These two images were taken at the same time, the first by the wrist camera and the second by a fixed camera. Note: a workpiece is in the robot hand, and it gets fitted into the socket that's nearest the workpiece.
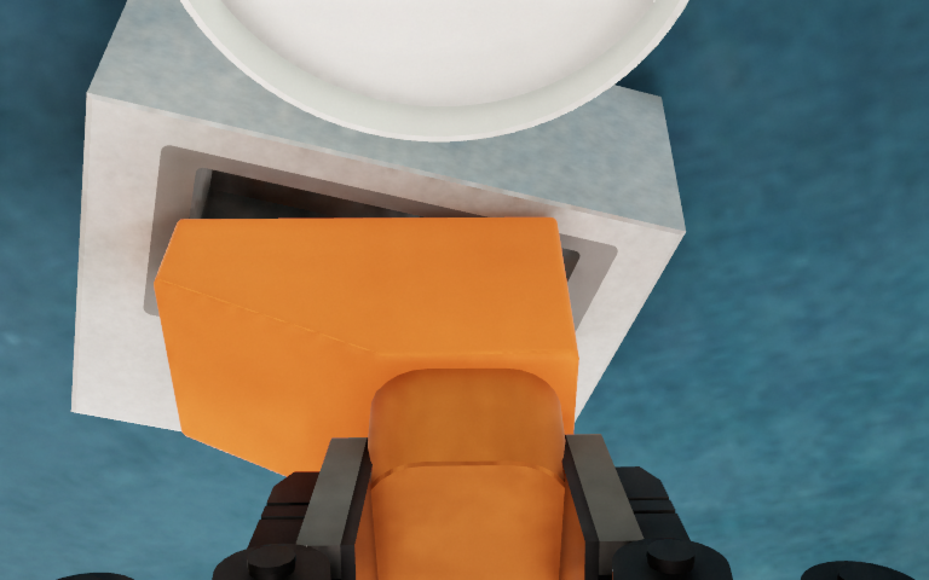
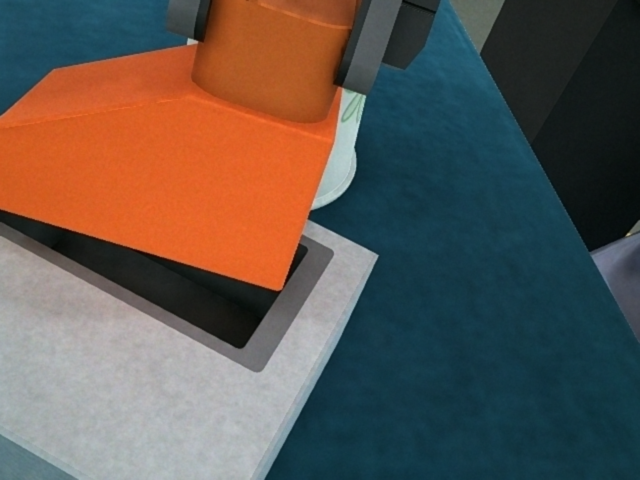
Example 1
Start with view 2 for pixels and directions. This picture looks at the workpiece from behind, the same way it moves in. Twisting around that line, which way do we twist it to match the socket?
Clockwise.

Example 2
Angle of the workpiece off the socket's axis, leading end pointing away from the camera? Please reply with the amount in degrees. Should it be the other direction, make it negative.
-10.5

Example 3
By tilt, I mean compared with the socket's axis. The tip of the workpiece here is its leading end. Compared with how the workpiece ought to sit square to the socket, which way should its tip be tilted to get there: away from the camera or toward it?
Away from the camera

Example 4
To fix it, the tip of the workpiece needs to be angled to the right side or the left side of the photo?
It needs to be angled to the right side.

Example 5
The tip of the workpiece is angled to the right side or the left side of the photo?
It is angled to the left side.

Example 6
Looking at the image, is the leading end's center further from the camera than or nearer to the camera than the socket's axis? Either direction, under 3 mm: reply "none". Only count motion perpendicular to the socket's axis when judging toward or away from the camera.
none

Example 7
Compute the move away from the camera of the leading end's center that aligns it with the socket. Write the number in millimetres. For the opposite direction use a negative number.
-1.5

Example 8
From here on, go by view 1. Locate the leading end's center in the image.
(371, 296)

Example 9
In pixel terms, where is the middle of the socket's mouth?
(373, 281)

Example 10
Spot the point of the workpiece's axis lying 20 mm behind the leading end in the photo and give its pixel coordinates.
(364, 366)

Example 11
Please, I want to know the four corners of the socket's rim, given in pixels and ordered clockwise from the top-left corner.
(196, 166), (582, 252), (519, 377), (176, 308)

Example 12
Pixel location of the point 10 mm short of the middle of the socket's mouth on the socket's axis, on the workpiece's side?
(368, 322)

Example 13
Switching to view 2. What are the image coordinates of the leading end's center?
(157, 210)

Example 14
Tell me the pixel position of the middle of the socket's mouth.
(152, 229)

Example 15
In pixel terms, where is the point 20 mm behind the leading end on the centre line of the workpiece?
(172, 135)

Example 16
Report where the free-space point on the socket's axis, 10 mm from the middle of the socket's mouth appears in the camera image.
(155, 199)

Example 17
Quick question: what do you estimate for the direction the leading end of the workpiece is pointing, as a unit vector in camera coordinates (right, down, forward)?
[-0.29, 0.78, 0.56]

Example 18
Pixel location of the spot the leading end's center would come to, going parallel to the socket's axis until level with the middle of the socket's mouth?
(155, 225)

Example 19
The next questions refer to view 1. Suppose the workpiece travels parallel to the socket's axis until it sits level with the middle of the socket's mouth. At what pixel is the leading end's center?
(373, 275)

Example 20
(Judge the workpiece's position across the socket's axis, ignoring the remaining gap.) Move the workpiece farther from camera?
Yes

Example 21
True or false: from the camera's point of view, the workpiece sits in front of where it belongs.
True
